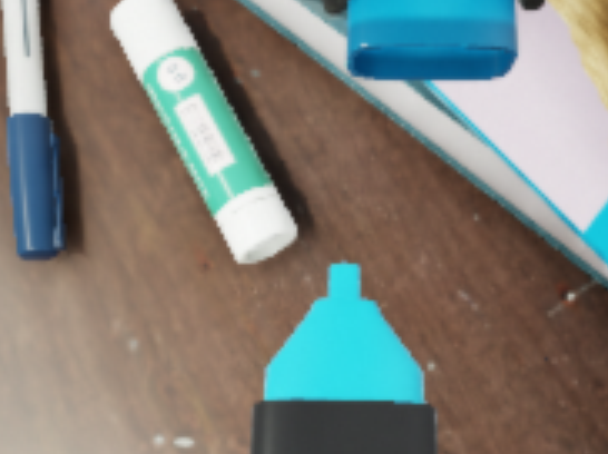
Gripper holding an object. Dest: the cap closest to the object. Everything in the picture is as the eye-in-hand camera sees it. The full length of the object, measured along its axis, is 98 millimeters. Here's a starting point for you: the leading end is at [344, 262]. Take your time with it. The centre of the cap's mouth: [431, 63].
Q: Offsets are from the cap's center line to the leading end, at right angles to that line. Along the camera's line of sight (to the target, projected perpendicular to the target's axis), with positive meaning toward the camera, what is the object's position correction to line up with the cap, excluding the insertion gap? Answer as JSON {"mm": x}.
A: {"mm": 2.8}

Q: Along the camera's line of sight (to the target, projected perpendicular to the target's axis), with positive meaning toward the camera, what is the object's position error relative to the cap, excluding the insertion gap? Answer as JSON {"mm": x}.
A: {"mm": -2.8}

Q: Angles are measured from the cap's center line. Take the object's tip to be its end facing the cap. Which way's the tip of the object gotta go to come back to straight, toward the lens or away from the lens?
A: Toward

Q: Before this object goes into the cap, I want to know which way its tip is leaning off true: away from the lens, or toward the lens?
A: Away from the lens

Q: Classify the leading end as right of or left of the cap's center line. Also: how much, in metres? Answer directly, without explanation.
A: Left, 0.0142 m

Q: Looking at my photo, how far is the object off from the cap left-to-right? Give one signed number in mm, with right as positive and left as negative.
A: -14.2 mm
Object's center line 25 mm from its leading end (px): [343, 412]
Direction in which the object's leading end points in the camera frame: [0.01, -0.92, 0.40]
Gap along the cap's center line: 0.0314 m
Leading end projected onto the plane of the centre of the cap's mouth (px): [342, 73]
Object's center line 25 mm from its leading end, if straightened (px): [345, 421]
